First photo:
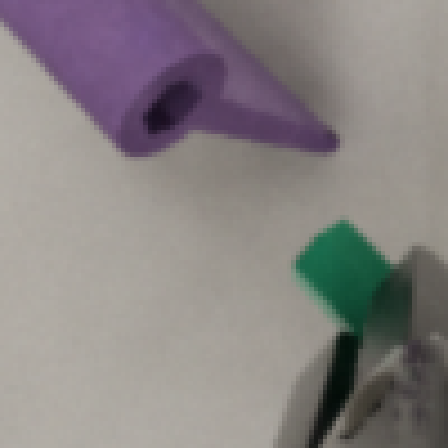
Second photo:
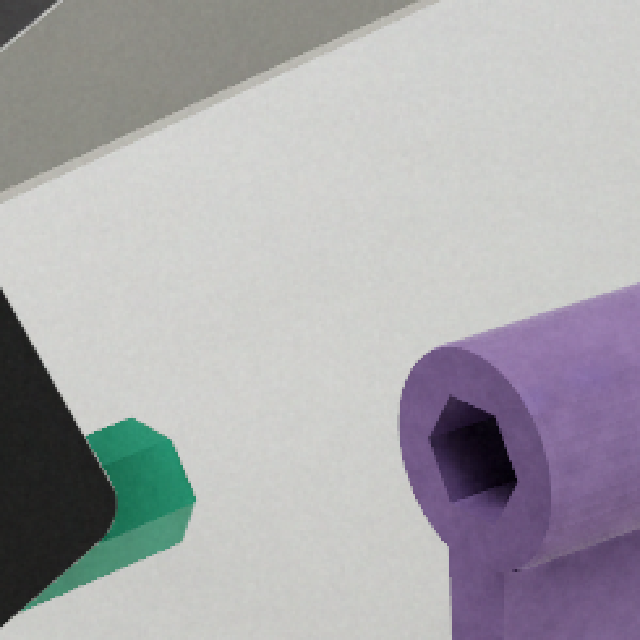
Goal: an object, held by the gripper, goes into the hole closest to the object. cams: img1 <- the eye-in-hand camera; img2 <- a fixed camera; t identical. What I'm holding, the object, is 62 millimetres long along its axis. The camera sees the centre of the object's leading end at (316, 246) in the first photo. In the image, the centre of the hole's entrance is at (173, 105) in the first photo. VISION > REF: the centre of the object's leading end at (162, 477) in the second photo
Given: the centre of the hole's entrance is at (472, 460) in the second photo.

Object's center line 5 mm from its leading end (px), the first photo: (350, 282)
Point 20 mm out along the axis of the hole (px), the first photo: (286, 222)
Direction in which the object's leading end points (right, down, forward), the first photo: [-0.69, -0.65, 0.31]
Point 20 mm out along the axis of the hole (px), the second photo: (233, 541)
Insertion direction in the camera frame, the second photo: [0.85, -0.23, 0.48]
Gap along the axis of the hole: 27.2 mm
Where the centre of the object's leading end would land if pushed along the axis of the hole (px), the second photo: (499, 367)
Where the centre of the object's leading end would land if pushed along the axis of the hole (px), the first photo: (153, 77)
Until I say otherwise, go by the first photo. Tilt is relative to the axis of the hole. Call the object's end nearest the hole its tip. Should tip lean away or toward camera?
away
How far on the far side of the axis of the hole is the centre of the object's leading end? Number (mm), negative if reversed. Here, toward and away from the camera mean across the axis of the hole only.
-8.0
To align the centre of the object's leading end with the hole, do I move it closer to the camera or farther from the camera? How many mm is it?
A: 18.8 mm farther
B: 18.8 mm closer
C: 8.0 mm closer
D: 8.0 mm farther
D
